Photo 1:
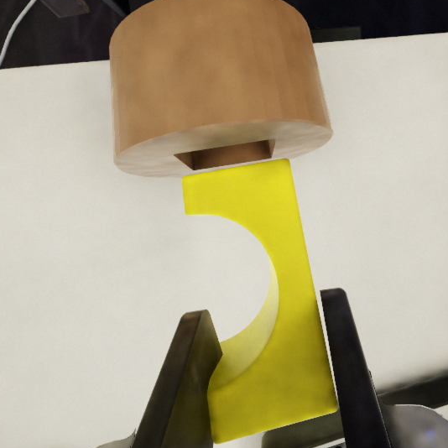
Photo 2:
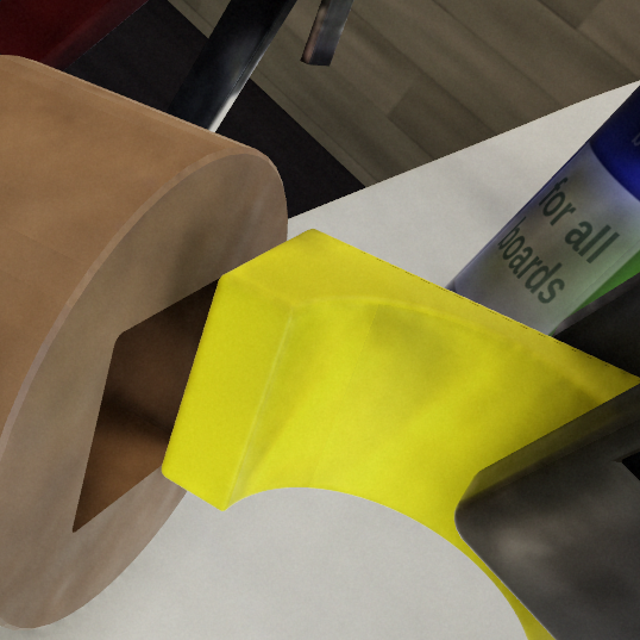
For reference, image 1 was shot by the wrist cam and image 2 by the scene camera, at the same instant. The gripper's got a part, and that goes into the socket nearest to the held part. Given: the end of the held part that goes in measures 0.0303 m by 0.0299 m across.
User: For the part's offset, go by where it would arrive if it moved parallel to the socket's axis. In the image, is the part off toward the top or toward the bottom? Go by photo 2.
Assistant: Top
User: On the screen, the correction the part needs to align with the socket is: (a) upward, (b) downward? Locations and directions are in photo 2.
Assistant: (b) downward
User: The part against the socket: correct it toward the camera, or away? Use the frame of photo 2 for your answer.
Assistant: away
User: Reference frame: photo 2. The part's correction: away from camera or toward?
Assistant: Away from the camera.
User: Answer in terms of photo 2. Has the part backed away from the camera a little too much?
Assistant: No
